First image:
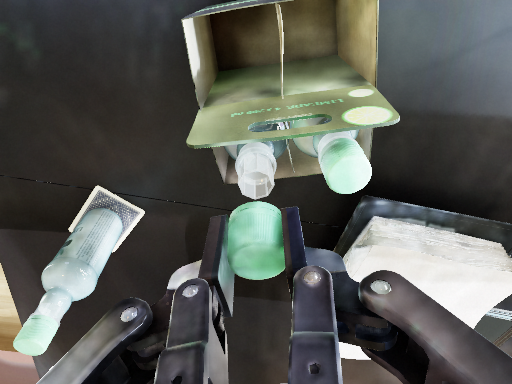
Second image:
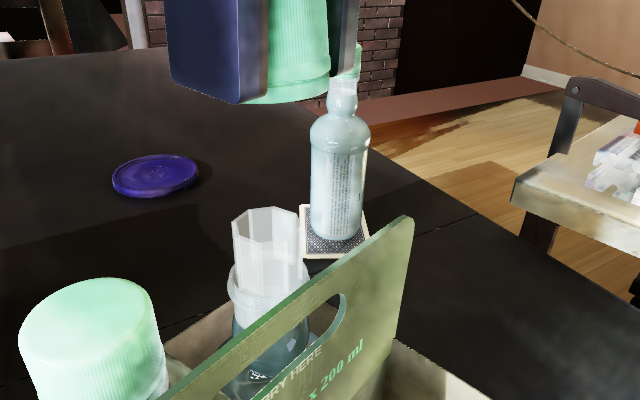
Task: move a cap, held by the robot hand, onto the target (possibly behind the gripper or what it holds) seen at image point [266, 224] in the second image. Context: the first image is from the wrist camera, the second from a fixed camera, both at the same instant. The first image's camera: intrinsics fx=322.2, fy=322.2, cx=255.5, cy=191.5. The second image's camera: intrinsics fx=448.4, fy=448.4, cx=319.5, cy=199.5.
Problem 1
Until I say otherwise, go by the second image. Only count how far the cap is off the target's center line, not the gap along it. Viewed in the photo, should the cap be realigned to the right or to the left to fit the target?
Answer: Left
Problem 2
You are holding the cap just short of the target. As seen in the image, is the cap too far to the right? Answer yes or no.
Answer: Yes
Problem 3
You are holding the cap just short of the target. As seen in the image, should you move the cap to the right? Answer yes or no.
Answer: No
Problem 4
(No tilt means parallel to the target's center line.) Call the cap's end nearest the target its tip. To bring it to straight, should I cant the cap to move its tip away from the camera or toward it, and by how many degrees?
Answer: Tip away from the camera, 4°
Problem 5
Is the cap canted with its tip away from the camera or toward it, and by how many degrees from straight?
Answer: Tip toward the camera, 4°
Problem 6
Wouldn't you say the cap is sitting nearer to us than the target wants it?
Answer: Yes
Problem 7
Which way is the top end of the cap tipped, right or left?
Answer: It's tipped left.
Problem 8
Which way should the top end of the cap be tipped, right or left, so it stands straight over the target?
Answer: It should be tipped right.
